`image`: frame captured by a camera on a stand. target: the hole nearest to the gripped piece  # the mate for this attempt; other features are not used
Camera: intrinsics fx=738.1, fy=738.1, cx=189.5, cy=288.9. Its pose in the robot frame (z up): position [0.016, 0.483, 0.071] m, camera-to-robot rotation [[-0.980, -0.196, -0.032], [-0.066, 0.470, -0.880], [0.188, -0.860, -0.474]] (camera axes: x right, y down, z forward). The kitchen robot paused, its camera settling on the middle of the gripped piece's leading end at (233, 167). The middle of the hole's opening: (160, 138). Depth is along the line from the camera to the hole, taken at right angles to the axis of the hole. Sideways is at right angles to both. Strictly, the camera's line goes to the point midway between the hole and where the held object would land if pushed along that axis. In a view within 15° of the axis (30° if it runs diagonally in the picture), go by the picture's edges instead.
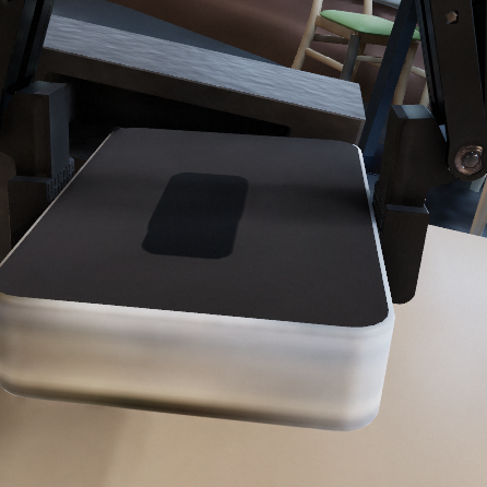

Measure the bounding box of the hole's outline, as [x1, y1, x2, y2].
[37, 70, 291, 204]
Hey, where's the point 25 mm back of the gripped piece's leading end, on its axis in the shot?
(223, 204)
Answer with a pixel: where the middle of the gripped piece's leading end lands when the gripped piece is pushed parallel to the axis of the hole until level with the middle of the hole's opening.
(234, 163)
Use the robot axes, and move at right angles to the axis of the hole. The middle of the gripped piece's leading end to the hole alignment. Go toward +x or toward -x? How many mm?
+x, 19.5 mm
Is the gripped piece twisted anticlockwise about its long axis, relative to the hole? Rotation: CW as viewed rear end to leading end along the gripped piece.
Yes
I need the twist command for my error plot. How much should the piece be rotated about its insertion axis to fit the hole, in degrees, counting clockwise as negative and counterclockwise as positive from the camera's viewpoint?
-9°
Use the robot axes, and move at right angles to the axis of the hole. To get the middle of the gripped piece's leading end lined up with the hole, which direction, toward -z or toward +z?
+z
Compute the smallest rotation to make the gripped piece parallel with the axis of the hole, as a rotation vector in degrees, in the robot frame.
[1, 0, -1]
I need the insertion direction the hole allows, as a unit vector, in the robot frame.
[-0.10, -0.99, 0.00]
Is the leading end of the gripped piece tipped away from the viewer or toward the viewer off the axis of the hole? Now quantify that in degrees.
0°
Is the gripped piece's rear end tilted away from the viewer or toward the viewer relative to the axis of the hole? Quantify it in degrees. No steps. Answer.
0°
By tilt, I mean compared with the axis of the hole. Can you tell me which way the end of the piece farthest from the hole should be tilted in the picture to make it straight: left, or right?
Left
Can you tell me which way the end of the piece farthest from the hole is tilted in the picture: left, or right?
Right
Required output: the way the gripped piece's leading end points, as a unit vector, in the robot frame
[-0.08, -1.00, 0.01]
